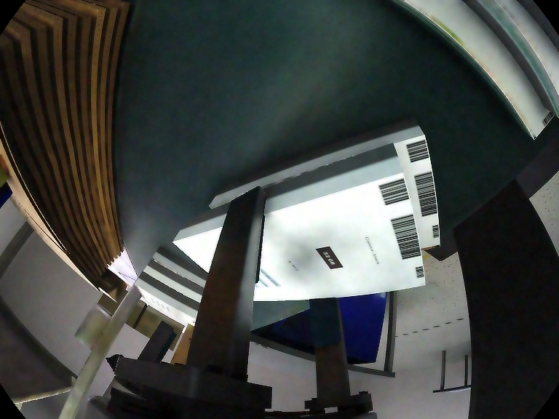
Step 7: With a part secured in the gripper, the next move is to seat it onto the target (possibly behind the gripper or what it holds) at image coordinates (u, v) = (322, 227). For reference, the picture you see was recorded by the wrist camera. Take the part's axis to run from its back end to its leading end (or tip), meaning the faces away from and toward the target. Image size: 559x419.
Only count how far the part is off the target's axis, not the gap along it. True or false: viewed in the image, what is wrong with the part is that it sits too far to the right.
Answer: False
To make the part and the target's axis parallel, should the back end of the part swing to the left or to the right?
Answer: Left
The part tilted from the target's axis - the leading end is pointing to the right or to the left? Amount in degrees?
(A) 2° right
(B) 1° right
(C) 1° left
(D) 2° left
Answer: D
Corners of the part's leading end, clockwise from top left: [187, 219], [393, 142], [421, 254], [251, 279]
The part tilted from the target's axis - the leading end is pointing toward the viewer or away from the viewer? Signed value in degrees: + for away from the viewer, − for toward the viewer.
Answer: 0
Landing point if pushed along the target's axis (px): [300, 227]
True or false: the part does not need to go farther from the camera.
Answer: True
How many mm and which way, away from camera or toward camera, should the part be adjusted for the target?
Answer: 6.2 mm toward the camera.
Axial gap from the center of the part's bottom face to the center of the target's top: 9.4 mm
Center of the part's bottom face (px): [296, 238]
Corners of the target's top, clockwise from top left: [207, 206], [425, 134], [440, 246], [268, 270]
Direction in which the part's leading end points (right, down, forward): [0.25, -0.68, 0.69]
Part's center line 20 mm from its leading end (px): [290, 262]
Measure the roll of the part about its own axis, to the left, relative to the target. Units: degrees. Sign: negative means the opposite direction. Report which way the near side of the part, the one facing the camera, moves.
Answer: 1
